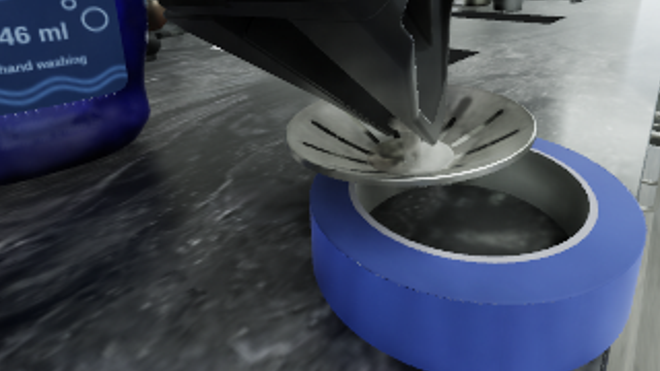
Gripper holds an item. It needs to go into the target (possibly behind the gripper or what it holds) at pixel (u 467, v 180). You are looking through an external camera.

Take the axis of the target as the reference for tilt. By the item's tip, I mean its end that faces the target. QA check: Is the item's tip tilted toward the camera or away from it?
The tip is tilted 2° away from the camera.
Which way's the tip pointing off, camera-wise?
Away from the camera.
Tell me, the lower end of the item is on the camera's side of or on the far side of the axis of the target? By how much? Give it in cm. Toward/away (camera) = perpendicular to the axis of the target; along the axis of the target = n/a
Far side, 0.33 cm
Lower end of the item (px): (410, 160)
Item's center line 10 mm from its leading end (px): (409, 134)
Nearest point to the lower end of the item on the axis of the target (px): (468, 167)
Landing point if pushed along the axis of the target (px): (410, 172)
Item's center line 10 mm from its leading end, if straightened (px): (410, 133)
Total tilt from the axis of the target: 3°
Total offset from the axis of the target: 2.03 cm
